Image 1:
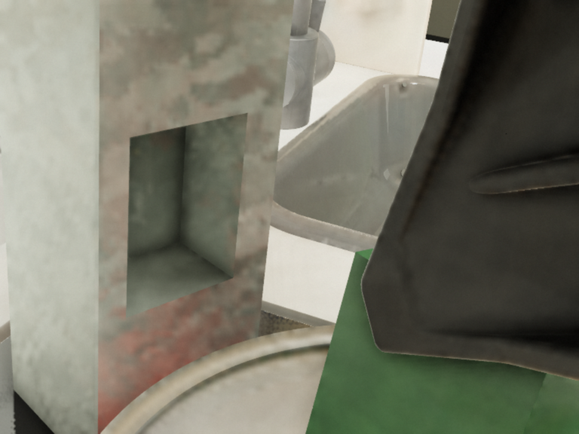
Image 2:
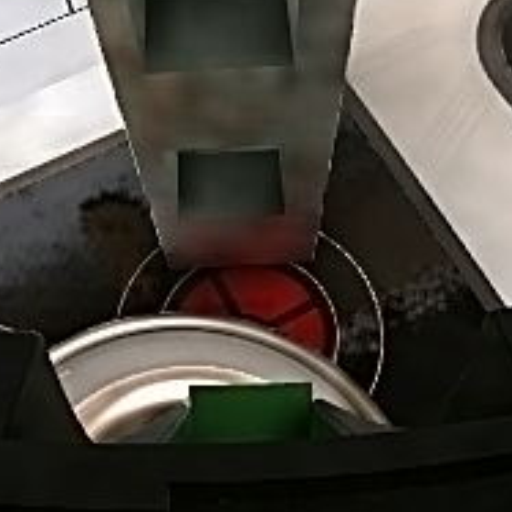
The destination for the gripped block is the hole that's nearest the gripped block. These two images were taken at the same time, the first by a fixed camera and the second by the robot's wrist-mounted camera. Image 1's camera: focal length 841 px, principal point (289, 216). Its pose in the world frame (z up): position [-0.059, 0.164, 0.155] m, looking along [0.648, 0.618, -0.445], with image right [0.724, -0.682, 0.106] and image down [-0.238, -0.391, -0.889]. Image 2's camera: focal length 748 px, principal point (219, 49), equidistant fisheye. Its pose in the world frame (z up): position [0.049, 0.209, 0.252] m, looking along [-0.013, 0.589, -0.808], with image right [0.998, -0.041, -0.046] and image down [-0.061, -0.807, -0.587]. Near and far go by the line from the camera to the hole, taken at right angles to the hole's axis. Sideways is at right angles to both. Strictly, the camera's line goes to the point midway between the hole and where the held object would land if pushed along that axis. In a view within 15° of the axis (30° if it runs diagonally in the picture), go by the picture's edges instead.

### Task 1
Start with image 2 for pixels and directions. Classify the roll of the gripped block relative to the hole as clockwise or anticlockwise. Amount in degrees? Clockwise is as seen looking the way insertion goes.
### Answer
8° clockwise

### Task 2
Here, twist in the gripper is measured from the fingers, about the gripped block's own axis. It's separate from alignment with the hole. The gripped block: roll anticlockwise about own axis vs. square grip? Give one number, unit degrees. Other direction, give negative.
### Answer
-7

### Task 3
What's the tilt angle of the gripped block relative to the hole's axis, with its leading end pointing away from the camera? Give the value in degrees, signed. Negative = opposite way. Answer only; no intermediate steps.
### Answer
-1

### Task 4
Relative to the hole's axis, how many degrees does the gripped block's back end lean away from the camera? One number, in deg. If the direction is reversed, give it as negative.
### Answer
+1

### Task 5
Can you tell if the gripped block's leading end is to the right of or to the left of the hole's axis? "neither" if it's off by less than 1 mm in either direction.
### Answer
neither
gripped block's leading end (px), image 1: (377, 335)
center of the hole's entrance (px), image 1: (187, 215)
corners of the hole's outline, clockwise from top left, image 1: (129, 137), (247, 112), (233, 277), (126, 318)
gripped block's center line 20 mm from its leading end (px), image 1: (464, 395)
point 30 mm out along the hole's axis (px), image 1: (276, 272)
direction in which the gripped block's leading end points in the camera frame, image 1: [-0.67, -0.41, 0.62]
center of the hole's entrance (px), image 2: (228, 186)
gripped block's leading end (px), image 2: (241, 397)
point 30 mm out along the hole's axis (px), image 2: (234, 292)
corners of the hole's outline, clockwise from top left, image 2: (161, 151), (289, 143), (284, 214), (178, 220)
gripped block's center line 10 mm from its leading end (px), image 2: (242, 437)
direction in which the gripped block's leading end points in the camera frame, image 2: [-0.03, -0.82, 0.57]
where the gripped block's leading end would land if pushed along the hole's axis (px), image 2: (229, 185)
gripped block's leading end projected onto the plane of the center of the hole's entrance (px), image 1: (187, 214)

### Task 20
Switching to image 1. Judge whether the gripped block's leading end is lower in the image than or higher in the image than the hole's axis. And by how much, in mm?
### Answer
0.2 mm higher
